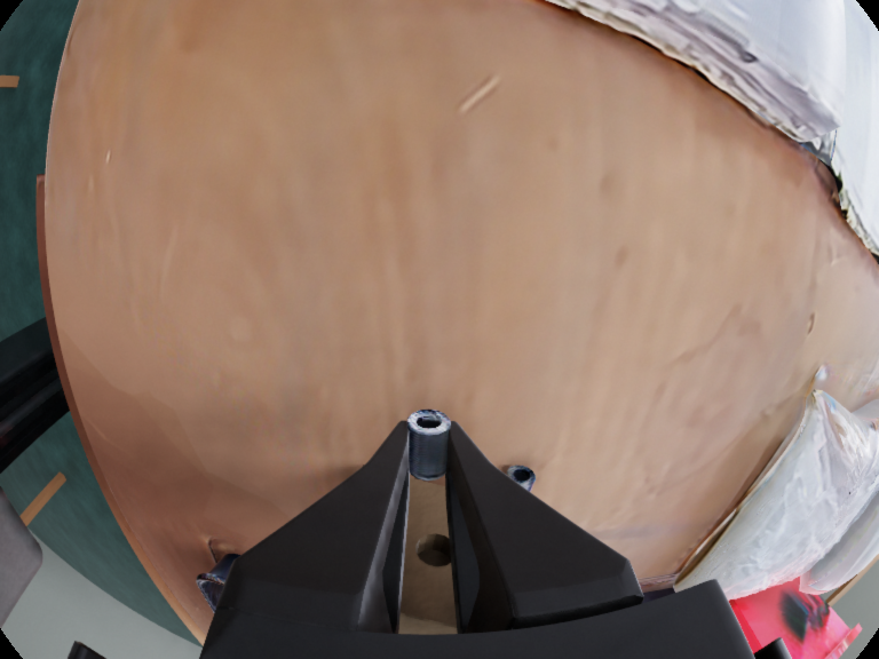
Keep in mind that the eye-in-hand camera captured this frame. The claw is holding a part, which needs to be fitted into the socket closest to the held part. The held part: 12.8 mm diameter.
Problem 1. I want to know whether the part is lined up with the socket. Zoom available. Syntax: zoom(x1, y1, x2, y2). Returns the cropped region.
zoom(330, 400, 540, 610)
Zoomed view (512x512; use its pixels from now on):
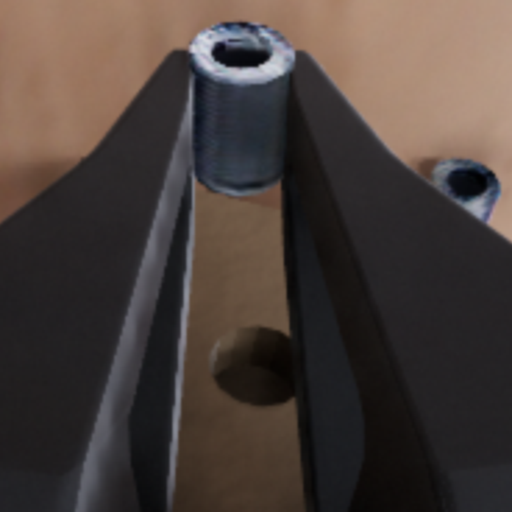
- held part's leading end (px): (238, 164)
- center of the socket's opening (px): (259, 365)
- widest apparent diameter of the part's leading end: 98 px
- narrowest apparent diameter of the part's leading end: 65 px
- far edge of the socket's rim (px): (266, 326)
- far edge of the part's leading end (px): (246, 133)
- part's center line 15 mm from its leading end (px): (240, 73)
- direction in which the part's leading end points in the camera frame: [-0.03, 0.93, 0.36]
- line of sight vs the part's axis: 47°
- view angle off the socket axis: 35°
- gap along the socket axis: 32.1 mm
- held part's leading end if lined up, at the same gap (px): (296, 222)
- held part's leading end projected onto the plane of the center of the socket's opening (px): (212, 311)
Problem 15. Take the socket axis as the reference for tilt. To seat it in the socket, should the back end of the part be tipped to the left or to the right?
right
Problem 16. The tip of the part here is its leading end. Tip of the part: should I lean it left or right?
Left.
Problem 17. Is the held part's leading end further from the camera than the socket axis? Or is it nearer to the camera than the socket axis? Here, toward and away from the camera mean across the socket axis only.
further
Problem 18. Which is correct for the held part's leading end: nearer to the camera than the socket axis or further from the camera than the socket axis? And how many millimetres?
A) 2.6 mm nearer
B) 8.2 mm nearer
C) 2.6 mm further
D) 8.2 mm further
D
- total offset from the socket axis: 11.9 mm
